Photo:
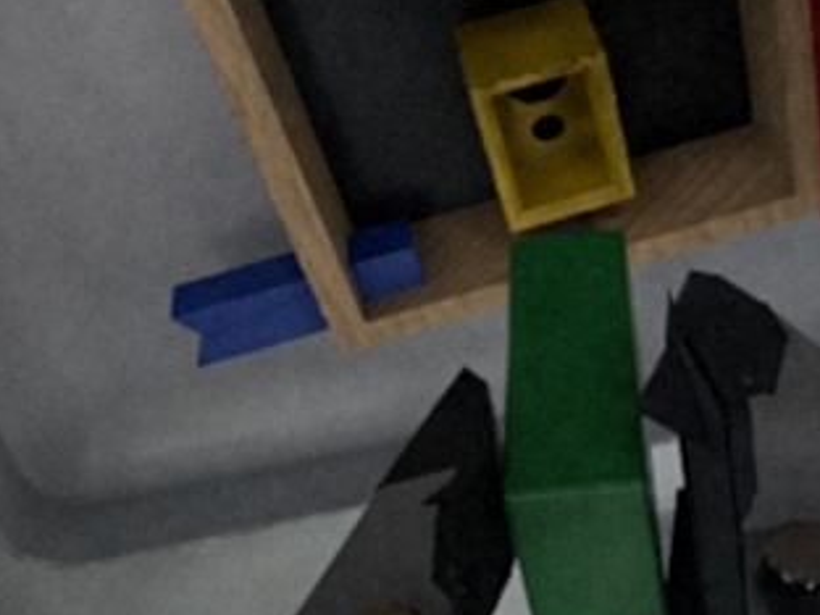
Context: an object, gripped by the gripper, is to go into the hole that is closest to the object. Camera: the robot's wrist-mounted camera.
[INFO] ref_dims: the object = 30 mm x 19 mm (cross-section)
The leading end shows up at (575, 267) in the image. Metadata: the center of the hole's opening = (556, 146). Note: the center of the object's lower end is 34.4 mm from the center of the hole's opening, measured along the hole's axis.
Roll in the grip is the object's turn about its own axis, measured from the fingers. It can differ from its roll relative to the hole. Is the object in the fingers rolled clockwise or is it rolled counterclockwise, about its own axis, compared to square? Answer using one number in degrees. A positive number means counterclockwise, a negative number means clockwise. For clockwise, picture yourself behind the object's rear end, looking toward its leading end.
-0.6

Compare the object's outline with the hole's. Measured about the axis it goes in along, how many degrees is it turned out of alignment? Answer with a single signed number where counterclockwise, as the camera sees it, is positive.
-3.7 degrees

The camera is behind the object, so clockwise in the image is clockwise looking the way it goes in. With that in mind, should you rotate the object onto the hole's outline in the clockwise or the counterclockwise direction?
Rotate it in the counterclockwise direction.

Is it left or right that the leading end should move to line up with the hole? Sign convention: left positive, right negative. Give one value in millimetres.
-3.5

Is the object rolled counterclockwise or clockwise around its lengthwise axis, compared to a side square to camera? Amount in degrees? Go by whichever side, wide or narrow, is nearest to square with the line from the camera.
5.5° counterclockwise

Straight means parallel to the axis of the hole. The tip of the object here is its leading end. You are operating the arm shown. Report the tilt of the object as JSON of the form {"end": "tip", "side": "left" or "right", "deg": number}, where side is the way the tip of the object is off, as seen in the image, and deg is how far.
{"end": "tip", "side": "right", "deg": 10.3}

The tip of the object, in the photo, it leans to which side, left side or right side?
right

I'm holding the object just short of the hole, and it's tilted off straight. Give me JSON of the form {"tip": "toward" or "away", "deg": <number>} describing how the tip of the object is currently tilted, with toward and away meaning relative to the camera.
{"tip": "away", "deg": 5.0}

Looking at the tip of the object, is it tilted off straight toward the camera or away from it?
Away

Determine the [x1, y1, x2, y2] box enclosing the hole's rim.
[483, 65, 623, 221]

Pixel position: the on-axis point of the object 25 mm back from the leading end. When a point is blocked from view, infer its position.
(580, 377)

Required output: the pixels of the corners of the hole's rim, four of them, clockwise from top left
(483, 97), (595, 65), (623, 191), (519, 221)

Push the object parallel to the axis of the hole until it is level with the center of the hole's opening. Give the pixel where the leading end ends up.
(537, 146)
